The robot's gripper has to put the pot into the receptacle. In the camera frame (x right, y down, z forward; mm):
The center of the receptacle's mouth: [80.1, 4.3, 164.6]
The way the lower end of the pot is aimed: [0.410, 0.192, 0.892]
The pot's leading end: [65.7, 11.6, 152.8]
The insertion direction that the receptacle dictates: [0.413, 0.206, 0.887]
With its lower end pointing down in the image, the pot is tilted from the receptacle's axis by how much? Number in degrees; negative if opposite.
-1
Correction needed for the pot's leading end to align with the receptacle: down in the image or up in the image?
Up
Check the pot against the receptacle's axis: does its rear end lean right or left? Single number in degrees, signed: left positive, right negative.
0
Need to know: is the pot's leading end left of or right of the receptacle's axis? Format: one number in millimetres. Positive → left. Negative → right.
9.0
